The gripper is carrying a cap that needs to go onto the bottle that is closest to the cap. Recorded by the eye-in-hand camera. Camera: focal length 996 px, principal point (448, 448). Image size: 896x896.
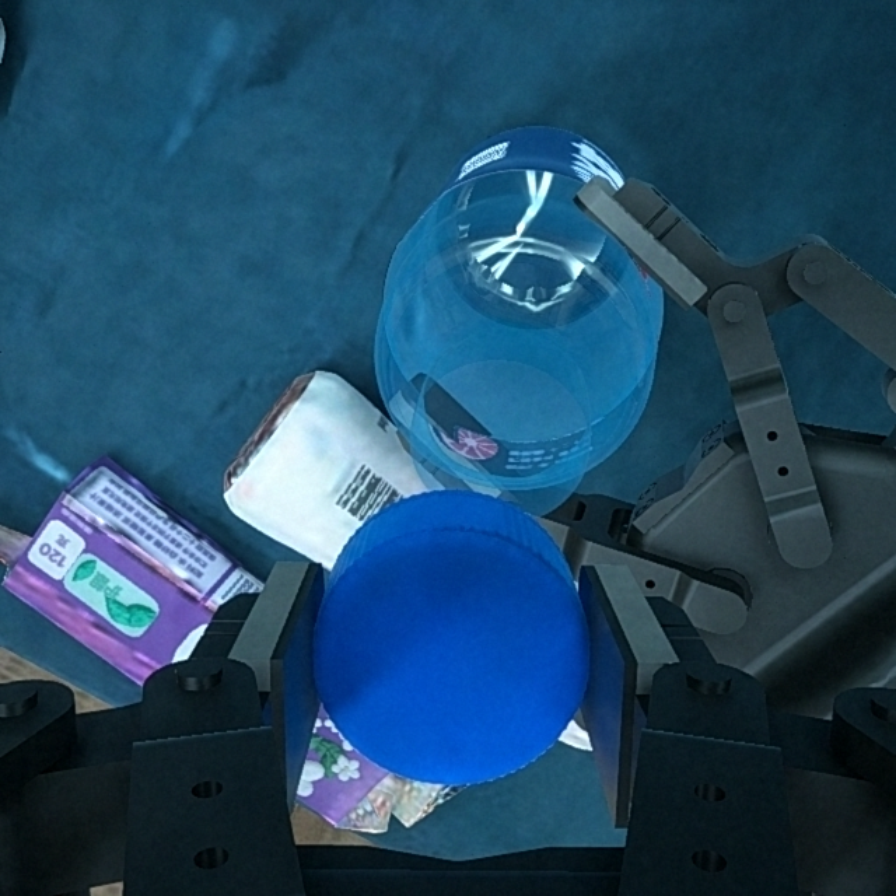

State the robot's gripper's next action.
Tilt the cap's rear end 4.5° left and 13.4° away from the camera, pivoting on its leading end. Shift the cap 3.3 mm right and 14.4 mm toward the camera. Then guide it straight on.
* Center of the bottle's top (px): (498, 445)
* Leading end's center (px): (450, 609)
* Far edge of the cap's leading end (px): (433, 723)
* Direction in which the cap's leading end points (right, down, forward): [0.00, -0.22, 0.98]
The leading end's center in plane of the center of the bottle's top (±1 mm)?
No
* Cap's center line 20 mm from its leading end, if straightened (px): (435, 689)
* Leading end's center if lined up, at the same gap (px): (484, 537)
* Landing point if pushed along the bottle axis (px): (469, 509)
